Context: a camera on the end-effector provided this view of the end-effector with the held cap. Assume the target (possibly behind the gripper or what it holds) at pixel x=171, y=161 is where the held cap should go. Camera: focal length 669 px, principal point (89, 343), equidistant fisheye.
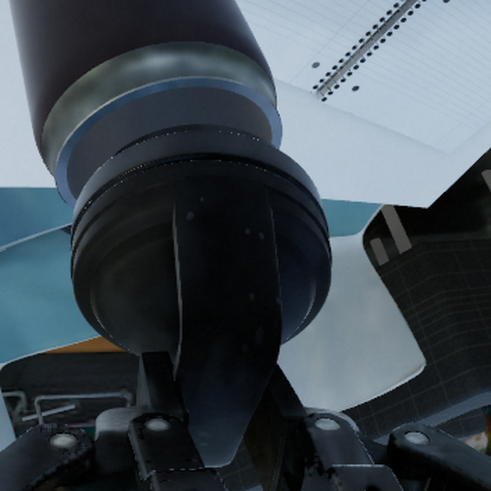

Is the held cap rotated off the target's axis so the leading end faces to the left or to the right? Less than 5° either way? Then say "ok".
Right
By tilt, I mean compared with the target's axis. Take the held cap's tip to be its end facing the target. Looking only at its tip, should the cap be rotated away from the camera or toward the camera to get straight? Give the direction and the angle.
Toward the camera, 16°
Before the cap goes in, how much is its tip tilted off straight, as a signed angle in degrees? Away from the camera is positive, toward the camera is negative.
+16°
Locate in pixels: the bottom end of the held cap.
(197, 213)
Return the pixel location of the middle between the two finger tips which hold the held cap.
(201, 386)
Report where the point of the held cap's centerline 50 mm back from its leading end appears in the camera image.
(206, 343)
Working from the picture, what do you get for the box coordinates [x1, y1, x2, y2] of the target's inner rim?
[67, 86, 272, 222]
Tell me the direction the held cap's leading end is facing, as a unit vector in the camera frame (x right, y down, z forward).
[0.06, -0.81, 0.58]
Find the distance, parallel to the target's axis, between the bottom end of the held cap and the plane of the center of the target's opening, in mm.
21.9 mm
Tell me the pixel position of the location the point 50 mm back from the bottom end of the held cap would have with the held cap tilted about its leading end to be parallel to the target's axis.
(241, 359)
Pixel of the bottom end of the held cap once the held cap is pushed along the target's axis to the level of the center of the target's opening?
(180, 160)
